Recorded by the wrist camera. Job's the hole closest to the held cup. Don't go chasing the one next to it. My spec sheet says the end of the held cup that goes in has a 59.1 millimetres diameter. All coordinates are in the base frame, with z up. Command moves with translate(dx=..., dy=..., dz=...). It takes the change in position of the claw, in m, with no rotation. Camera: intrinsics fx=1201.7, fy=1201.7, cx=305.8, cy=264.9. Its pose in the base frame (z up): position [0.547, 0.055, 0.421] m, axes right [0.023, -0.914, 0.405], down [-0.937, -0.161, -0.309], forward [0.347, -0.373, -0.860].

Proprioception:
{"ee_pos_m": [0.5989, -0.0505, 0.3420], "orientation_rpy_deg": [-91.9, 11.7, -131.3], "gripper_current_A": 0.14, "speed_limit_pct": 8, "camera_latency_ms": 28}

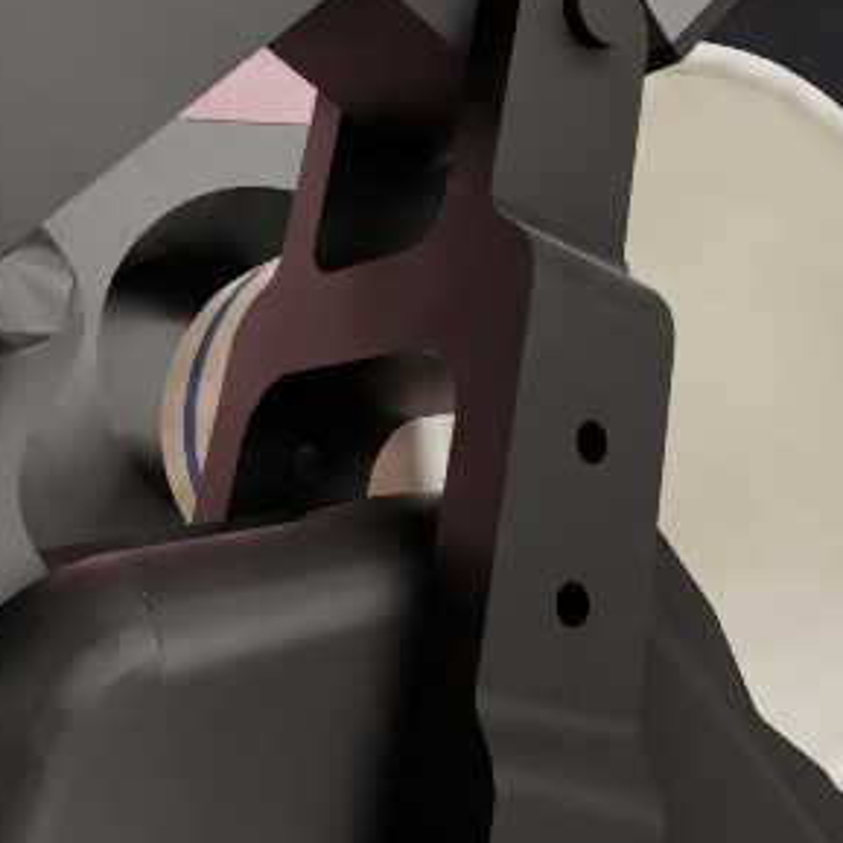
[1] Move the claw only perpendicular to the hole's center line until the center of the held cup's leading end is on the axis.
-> translate(dx=0.0123, dy=0.0019, dz=0.0000)

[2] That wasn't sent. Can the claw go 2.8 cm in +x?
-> translate(dx=0.0280, dy=0.0000, dz=0.0000)

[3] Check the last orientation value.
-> [-91.9, 11.7, -131.3]
